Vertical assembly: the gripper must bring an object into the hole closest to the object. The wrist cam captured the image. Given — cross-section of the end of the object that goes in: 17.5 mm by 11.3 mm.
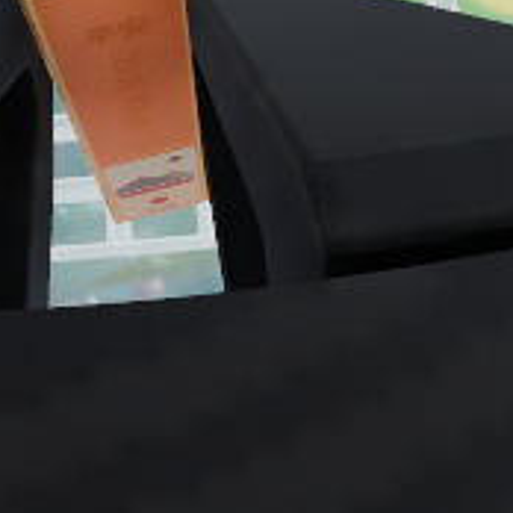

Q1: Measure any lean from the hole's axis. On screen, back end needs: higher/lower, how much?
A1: Lower, 5°

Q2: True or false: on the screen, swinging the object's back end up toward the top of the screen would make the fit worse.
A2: True

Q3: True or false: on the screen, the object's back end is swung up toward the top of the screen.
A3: True

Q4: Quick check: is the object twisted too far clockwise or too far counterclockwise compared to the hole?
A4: counterclockwise

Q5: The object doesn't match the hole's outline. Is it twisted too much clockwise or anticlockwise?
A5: anticlockwise
